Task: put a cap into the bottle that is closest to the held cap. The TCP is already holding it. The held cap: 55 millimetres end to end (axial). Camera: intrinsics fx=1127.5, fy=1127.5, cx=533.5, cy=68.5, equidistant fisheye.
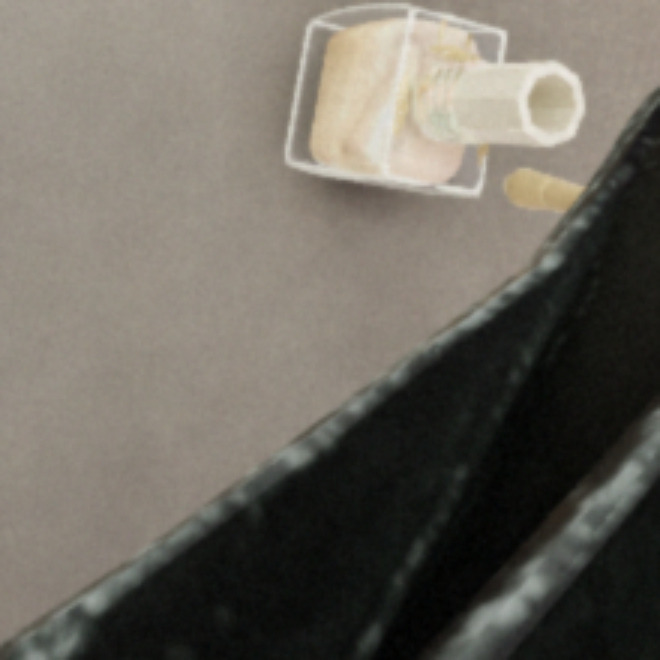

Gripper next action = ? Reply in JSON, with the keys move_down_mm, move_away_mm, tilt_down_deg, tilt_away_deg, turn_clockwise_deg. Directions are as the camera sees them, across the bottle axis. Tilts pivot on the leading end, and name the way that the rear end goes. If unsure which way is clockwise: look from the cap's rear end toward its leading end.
{"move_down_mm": -10.3, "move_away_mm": 12.3, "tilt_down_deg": -3, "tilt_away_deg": 5, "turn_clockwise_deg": 0}
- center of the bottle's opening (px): [552, 104]
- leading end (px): [509, 184]
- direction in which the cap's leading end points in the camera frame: [-0.51, -0.02, 0.86]
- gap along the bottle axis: 9.2 mm
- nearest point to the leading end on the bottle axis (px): [595, 104]
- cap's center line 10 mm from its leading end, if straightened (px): [560, 190]
